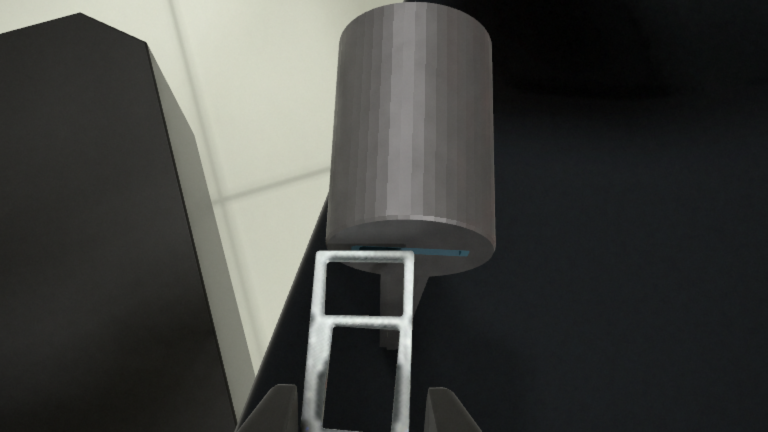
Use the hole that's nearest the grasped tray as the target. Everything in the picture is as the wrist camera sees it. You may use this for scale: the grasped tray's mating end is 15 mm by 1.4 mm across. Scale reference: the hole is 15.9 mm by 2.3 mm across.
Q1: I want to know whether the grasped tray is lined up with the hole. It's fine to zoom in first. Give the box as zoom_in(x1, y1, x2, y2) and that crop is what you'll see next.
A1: zoom_in(220, 62, 590, 432)
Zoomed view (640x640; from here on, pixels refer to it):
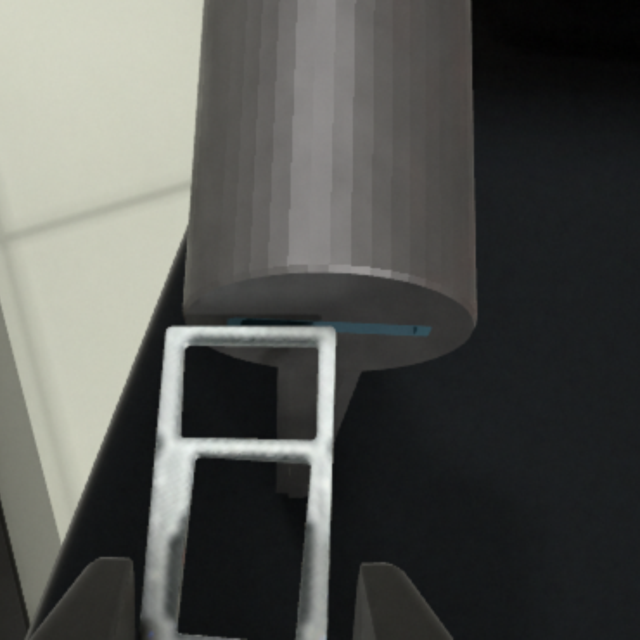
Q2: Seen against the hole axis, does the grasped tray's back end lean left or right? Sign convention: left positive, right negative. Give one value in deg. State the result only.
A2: 0
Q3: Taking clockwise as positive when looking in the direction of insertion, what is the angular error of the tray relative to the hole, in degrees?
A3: -6°
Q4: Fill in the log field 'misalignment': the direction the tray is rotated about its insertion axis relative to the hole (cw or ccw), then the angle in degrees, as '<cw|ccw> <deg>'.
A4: ccw 6
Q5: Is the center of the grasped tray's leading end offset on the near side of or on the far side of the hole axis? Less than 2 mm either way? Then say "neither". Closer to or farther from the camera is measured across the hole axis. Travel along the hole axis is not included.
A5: near side
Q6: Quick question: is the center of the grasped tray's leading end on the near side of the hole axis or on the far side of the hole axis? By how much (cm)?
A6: 0.5 cm to the near side
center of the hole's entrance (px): [328, 326]
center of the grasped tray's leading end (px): [251, 326]
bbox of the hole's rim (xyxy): [240, 318, 418, 335]
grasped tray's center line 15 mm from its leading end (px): [242, 499]
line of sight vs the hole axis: 70°
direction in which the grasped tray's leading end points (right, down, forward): [0.04, -0.93, 0.35]
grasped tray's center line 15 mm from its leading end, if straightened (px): [242, 498]
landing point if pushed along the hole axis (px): [252, 303]
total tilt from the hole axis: 2°
